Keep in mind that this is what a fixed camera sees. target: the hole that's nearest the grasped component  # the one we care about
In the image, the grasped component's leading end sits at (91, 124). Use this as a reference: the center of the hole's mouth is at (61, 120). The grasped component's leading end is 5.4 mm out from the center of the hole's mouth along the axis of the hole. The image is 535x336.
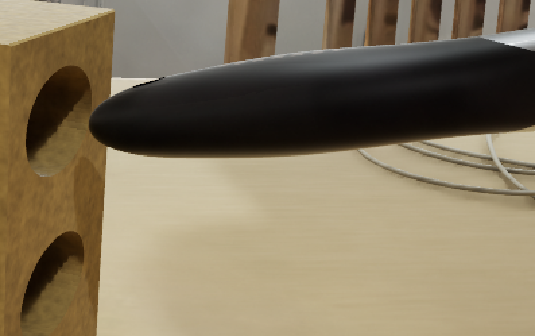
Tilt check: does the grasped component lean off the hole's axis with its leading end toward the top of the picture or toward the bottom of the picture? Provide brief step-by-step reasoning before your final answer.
Leading end at (91, 124)
50 mm back along its center line: (331, 99)
If it were straight, that would be at (331, 162)
The difference has a component of 61.4 px toward the top of the picture
At about 5.23 px/mm, that's 61.4 / 5.23 = 11.7 mm
Its rear end leans asin(11.7 / 50) = 14° that way, so its leading end points toward the bottom of the picture
Final answer: Down
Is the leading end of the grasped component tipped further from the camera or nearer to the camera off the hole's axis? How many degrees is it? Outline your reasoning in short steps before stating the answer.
If it were straight, the grasped component would be seen about 70° from end-on
It's seen about 67° from end-on
Its rear end leans 70 - 67 = 3° nearer to the camera, so its leading end points further from the camera
Final answer: 3° further
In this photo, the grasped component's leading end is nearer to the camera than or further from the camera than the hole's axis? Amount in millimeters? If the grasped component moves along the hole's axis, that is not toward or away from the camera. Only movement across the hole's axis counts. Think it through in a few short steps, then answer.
Leading end at (91, 124), hole at (61, 120)
Gap along the axis ≈ 5.4 mm
Pushed straight in, it lands at (68, 120)
Its miss has a component of 6.5 px further from the camera
Scale that way ≈ 1.77 px/mm
Offset = 6.5 / 1.77 = 3.7 mm
Final answer: 3.7 mm further
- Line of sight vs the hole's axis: 68°
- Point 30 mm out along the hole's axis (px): (199, 142)
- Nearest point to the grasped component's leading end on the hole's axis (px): (85, 124)
